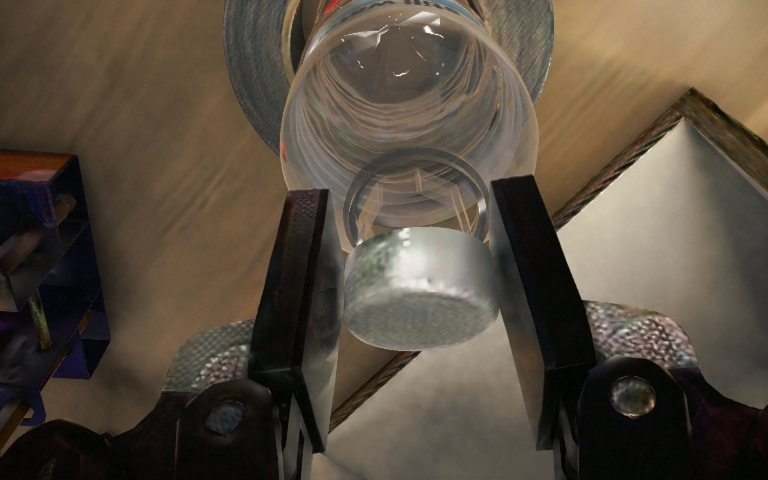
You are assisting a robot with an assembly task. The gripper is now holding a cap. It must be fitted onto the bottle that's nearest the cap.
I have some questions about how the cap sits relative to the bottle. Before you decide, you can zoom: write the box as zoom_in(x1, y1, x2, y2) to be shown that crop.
zoom_in(230, 140, 520, 430)
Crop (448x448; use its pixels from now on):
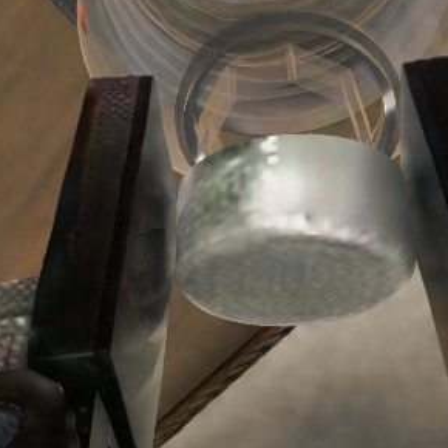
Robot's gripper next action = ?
Swing the cap's tail end 29 degrees toward the viewer, pivoting on its leading end. Then slide it straight on.
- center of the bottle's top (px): (285, 152)
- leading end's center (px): (290, 195)
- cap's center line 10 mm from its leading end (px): (297, 277)
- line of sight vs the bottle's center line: 31 degrees
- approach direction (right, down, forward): [-0.01, -0.51, 0.86]
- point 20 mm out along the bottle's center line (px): (294, 251)
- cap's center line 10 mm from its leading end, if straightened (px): (295, 247)
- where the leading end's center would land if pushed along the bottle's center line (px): (287, 154)
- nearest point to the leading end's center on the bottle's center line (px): (289, 193)
